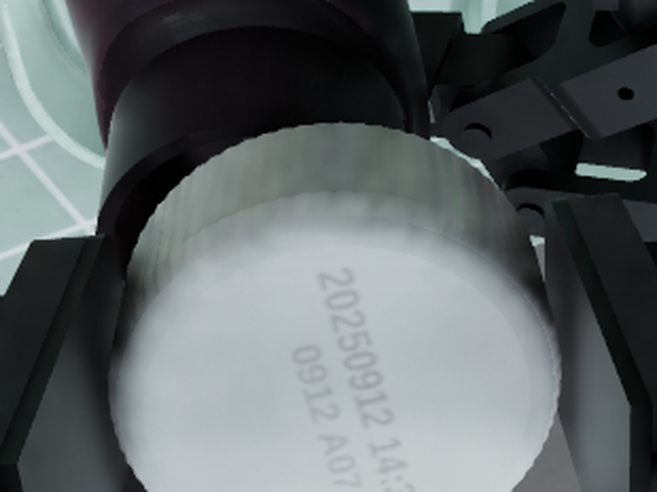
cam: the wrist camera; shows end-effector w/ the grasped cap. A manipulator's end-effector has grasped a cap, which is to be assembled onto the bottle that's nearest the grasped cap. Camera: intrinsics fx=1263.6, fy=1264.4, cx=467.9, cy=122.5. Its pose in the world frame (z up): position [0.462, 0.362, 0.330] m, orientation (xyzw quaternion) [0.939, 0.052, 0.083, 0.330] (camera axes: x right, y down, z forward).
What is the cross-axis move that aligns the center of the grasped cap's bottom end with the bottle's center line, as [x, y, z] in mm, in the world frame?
[-7.5, -4.7, 0.0]

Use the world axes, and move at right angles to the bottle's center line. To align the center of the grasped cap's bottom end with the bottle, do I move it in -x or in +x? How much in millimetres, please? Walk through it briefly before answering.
Move right ≈ -7.9 mm, along [1.00, 0.09, 0.00]
Move away from the camera ≈ 4.1 mm, along [0.09, -1.00, 0.00]
x: -7.9 × 1.0 + 4.1 × 0.09 = -7.5 mm
=> 7.5 mm -x

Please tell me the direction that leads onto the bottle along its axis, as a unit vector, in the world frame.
[0.00, 0.00, -1.00]

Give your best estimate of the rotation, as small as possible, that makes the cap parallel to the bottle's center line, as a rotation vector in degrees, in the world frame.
[13, 2, 0]

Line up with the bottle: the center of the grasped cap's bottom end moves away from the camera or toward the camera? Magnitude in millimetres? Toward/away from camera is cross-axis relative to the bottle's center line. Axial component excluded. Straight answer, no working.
4.1 mm away

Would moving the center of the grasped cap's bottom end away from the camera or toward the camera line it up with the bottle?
away

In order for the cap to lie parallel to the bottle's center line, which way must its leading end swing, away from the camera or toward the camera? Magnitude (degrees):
13° toward

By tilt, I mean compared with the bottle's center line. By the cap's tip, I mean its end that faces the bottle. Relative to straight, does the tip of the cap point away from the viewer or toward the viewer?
away
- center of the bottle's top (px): (259, 247)
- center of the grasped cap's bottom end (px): (336, 306)
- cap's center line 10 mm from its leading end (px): (338, 366)
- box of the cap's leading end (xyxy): [125, 120, 540, 466]
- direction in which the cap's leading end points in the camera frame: [-0.11, -0.44, 0.89]
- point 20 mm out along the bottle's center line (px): (257, 391)
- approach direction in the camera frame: [-0.12, -0.63, 0.77]
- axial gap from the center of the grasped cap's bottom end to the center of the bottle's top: 12.9 mm
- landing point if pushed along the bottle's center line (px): (331, 218)
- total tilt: 13°
